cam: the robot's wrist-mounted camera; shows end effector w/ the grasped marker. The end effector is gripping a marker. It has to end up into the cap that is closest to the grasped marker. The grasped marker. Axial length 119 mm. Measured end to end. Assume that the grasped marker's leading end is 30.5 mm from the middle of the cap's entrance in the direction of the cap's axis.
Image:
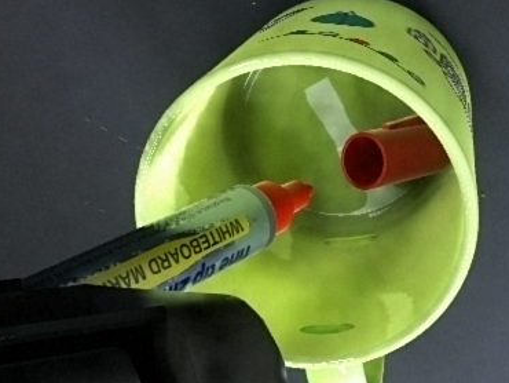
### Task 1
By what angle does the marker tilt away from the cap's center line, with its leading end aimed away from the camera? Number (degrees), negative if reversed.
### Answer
6
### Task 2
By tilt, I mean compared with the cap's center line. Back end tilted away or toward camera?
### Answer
toward
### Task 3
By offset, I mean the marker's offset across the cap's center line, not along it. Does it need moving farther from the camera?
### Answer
Yes.
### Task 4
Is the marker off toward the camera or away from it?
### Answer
toward
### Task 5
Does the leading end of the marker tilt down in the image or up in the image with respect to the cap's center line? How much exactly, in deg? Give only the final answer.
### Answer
9° up
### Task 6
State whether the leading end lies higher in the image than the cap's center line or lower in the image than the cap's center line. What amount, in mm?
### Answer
4.3 mm lower
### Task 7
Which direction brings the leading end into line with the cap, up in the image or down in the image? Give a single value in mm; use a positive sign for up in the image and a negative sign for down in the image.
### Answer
4.3
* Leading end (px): x=311, y=187
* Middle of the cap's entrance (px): x=362, y=161
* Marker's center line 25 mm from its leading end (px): x=254, y=215
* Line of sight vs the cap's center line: 41°
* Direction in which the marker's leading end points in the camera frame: [0.72, -0.36, 0.59]
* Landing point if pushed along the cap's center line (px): x=384, y=171
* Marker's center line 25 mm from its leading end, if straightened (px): x=243, y=202
